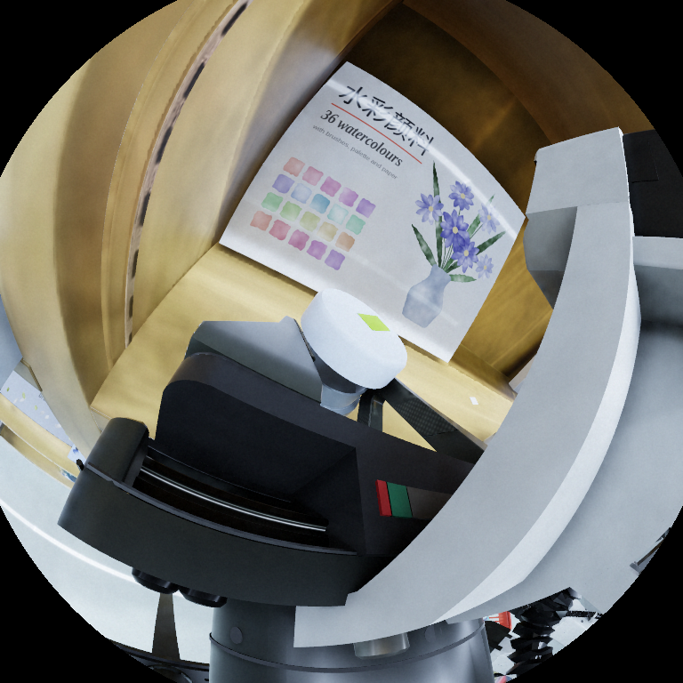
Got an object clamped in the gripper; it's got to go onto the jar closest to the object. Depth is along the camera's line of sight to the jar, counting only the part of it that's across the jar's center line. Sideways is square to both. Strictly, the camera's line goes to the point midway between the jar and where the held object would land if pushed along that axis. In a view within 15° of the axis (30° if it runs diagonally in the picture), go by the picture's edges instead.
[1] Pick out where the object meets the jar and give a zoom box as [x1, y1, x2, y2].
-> [230, 260, 440, 470]
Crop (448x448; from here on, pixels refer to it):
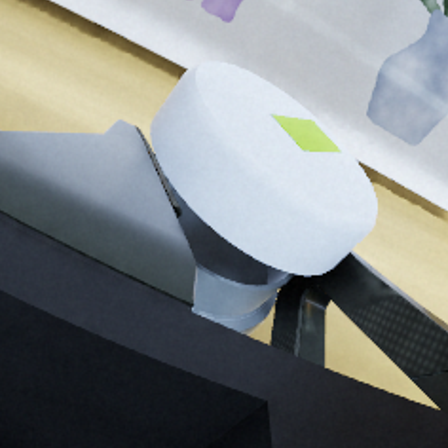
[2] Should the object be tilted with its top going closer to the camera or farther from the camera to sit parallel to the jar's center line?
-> closer
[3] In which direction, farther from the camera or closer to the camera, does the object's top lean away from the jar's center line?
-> farther
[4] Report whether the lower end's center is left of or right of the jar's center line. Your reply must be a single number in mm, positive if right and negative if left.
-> -0.1
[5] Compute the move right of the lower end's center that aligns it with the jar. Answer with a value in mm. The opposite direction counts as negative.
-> 0.1
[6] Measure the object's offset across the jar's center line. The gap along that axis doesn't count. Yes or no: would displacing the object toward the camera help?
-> No
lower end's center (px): (248, 186)
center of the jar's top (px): (227, 211)
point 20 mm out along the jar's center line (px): (280, 151)
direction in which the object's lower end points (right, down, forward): [-0.58, 0.70, 0.42]
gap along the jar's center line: 12.5 mm
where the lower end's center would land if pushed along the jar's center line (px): (215, 223)
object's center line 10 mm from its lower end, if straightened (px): (277, 153)
